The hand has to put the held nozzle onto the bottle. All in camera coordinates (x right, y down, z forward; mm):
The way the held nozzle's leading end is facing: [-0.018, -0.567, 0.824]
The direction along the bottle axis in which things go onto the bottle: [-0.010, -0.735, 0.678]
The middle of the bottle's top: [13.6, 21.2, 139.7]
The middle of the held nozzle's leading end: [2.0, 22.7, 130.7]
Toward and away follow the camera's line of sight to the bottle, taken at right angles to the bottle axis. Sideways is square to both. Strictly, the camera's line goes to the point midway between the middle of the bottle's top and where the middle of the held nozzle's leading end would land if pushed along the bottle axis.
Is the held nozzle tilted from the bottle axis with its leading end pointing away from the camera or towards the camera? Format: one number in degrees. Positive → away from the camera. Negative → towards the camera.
+12.7

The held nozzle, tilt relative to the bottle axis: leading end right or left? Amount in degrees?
left, 1.4°

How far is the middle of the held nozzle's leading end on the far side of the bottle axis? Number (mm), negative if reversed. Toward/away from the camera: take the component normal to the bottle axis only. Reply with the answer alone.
-6

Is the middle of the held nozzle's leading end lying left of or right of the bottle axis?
left
